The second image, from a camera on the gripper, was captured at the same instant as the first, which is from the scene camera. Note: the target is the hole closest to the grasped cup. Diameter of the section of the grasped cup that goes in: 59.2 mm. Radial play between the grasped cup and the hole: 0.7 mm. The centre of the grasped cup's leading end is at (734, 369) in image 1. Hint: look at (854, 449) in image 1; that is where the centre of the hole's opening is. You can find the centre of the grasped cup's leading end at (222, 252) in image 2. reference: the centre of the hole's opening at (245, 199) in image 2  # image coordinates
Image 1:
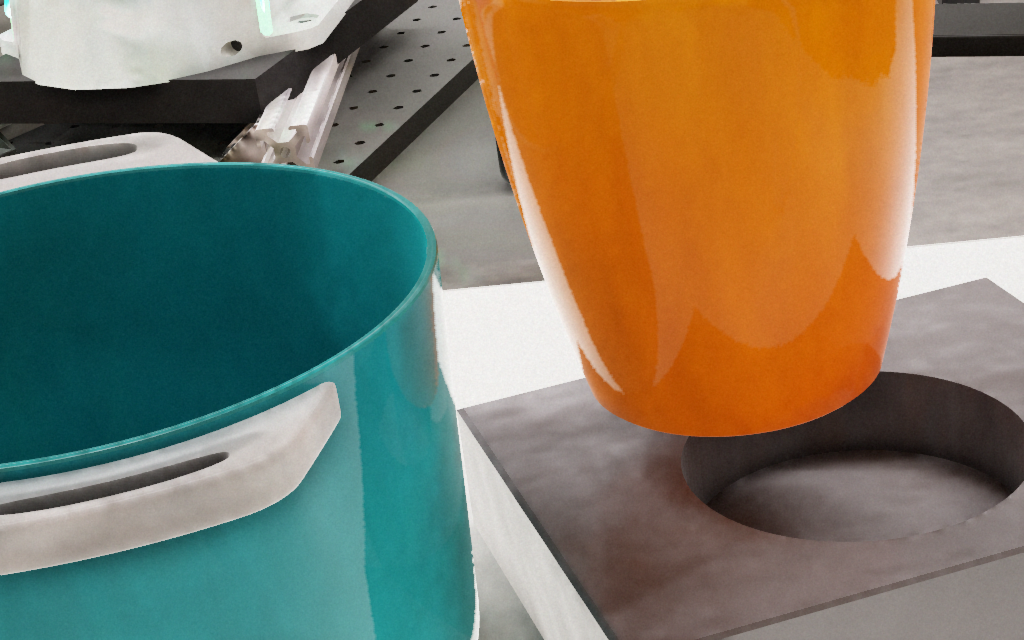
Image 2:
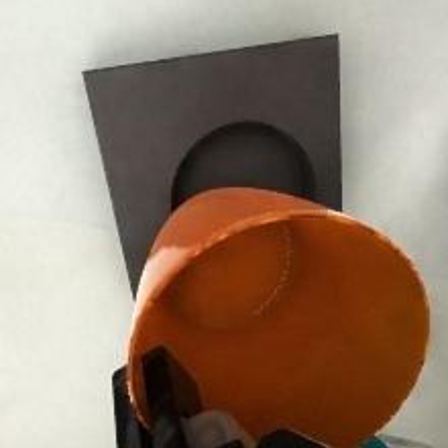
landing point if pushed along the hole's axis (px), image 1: (740, 437)

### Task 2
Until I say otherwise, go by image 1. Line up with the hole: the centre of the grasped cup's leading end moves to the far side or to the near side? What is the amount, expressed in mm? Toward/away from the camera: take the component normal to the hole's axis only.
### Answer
7.1 mm to the near side

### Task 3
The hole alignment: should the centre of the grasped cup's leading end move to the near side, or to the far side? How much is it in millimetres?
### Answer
7.1 mm to the near side

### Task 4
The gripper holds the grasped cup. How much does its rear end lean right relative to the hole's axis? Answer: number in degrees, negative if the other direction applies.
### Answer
-0.7

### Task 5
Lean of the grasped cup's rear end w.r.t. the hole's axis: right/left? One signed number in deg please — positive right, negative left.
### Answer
-0.7
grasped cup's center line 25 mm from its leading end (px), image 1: (722, 239)

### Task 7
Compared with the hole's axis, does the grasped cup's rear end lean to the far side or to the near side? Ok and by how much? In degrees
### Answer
0.3 degrees to the near side

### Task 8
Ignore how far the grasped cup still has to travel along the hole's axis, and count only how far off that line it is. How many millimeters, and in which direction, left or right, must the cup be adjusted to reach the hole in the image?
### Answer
19.7 mm, right

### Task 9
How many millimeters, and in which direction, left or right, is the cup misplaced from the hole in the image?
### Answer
19.7 mm, left
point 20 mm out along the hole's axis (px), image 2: (258, 212)
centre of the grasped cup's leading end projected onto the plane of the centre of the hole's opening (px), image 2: (216, 241)
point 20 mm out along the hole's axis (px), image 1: (848, 346)

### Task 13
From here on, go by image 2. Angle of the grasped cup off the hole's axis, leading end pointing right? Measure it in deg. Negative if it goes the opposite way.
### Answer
-0.1
